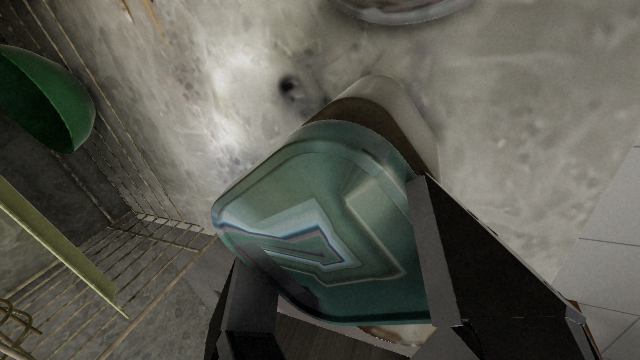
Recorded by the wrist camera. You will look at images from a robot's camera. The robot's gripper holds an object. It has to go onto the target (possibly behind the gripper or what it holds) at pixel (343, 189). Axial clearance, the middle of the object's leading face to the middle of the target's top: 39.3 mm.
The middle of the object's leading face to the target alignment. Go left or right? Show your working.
Leading end at (331, 236), target at (343, 189)
Gap along the axis ≈ 39.3 mm
Pushed straight on, it lands at (353, 187)
Its miss has a component of 8.1 px right
Scale that way ≈ 1.7 px/mm
Offset = 8.1 / 1.7 = 4.8 mm
=> left
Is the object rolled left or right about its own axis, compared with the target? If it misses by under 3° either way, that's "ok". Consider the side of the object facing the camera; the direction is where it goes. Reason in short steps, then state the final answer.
Across its leading end, its midline runs from (259, 159) to (390, 299)
Matched to the target, that would run from (260, 158) to (388, 300)
So it's rolled about 1° left
=> ok
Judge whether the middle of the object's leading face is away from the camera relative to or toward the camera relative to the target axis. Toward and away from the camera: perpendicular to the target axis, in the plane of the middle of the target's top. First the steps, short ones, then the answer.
Leading end at (331, 236), target at (343, 189)
Gap along the axis ≈ 39.3 mm
Pushed straight on, it lands at (353, 187)
Its miss has a component of 5.9 px toward the camera
Scale that way ≈ 1.28 px/mm
Offset = 5.9 / 1.28 = 4.6 mm
=> toward
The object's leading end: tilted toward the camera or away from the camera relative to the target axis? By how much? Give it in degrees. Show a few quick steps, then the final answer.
If it were straight, the object would be seen about 52° from end-on
It's seen about 52° from end-on
Its rear end leans 52 - 52 = 0°
=> 0°
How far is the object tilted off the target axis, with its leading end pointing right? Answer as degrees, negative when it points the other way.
0
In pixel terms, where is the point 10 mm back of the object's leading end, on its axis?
(323, 253)
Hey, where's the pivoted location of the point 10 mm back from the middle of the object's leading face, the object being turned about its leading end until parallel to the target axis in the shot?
(323, 253)
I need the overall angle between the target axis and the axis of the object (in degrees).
0°
